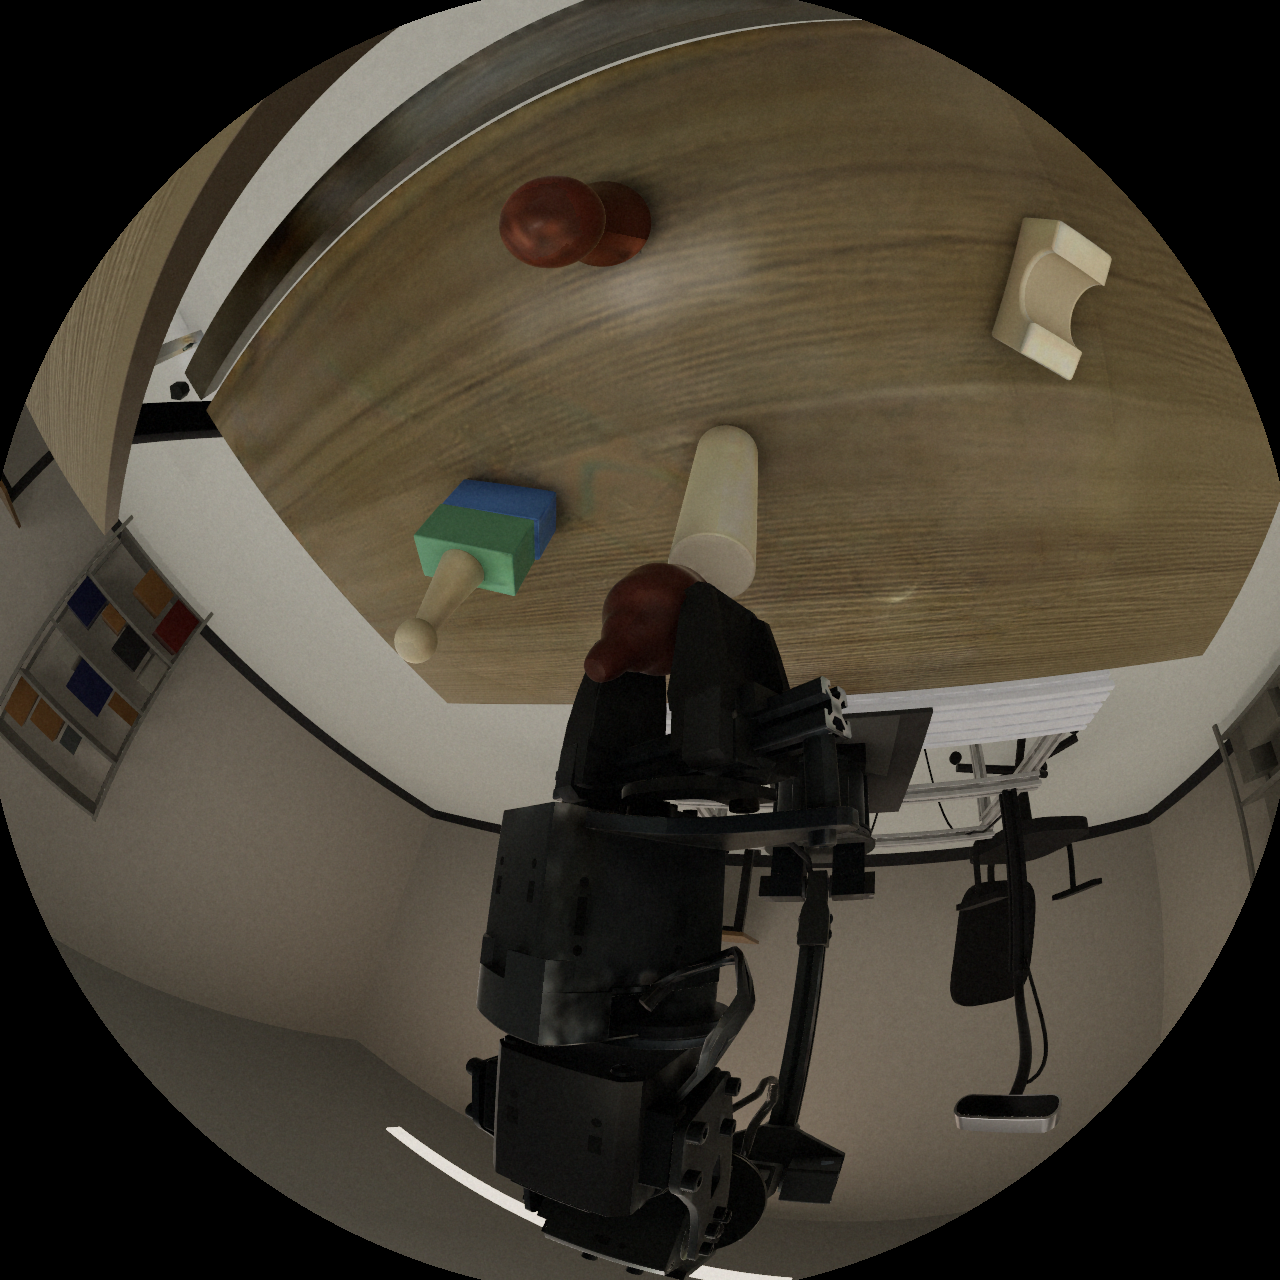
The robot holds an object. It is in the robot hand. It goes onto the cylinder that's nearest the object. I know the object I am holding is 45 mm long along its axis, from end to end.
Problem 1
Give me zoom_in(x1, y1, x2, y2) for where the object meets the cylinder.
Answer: zoom_in(520, 470, 880, 830)
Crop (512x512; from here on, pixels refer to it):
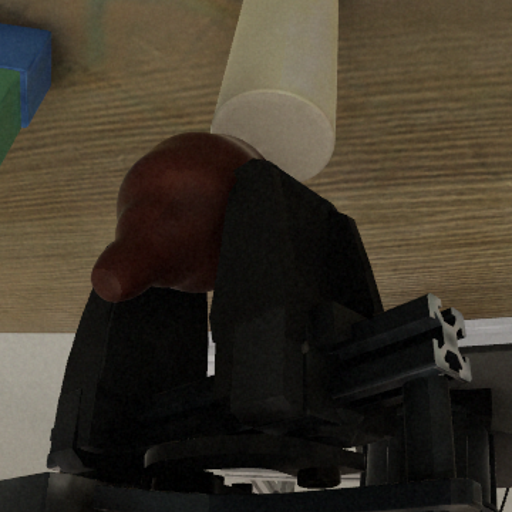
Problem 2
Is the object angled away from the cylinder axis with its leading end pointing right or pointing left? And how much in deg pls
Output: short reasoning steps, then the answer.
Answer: Leading end at x=226, y=187
30 mm back along its center line: x=152, y=247
If it were straight, that would be at x=203, y=296
The difference has a component of 57.0 px left
At about 5.24 px/mm, that's 57.0 / 5.24 = 10.9 mm
Its tail end leans asin(10.9 / 30) = 21° that way, so its leading end points right
=> right, 21°
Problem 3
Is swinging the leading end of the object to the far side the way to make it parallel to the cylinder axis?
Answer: no
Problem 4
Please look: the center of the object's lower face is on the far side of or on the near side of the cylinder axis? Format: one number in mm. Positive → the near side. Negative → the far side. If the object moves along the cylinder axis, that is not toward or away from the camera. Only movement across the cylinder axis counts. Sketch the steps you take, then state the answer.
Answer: Leading end at x=226, y=187, cylinder at x=272, y=142
Gap along the axis ≈ 13.8 mm
Pushed straight on, it lands at x=235, y=147
Its miss has a component of 10.8 px to the far side
Scale that way ≈ 3.17 px/mm
Offset = 10.8 / 3.17 = 3.4 mm
=> -3.4
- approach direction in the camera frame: [0.21, -0.75, 0.62]
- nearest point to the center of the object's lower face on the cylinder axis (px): x=265, y=183
